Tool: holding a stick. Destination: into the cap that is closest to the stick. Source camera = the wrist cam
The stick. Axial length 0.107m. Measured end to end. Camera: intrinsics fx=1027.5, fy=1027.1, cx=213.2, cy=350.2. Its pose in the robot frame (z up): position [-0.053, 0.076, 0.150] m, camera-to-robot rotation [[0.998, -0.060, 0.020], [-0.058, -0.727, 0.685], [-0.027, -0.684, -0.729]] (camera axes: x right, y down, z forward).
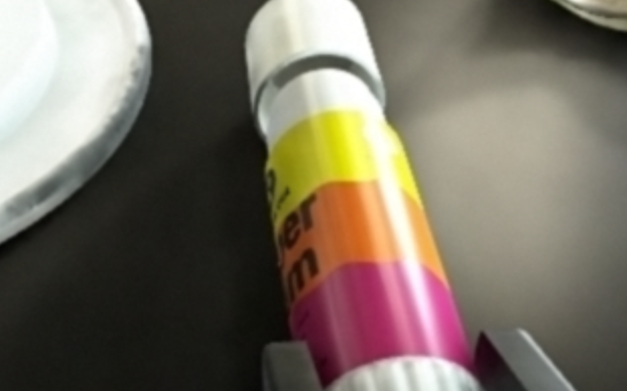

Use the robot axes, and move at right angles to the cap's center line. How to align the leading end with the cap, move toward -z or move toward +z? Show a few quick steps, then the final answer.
Move to the right ≈ -0.2 mm, along [0.98, -0.01, 0.22]
Move further from the camera ≈ 2.1 mm, along [0.22, 0.00, -0.98]
z: -0.2 × 0.22 + 2.1 × -0.98 = -2.1 mm
So: -z

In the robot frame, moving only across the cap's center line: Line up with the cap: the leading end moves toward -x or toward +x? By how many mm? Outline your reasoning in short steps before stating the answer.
Move to the right ≈ -0.2 mm, along [0.98, -0.01, 0.22]
Move further from the camera ≈ 2.1 mm, along [0.22, 0.00, -0.98]
x: -0.2 × 0.98 + 2.1 × 0.22 = 0.3 mm
So: +x, 0.3 mm

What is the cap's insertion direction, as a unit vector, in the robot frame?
[0.01, 1.00, 0.00]

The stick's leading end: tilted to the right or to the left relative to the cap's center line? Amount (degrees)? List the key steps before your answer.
Leading end at (321, 115)
50 mm back along its center line: (357, 261)
If it were straight, that would be at (352, 264)
The difference has a component of 5.4 px to the right
At about 5.28 px/mm, that's 5.4 / 5.28 = 1.0 mm
Its tail end leans asin(1.0 / 50) = 1° that way, so its leading end points to the left
So: Left, 1 deg

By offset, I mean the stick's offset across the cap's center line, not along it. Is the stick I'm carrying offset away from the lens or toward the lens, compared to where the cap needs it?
It's offset toward the lens.

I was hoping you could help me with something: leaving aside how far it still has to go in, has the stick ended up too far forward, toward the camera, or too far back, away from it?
forward
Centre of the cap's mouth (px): (318, 108)
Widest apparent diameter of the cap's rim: 123 px
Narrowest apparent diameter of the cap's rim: 102 px
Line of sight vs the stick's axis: 35 deg
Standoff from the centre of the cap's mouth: 5.7 mm
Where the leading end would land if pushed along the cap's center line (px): (318, 100)
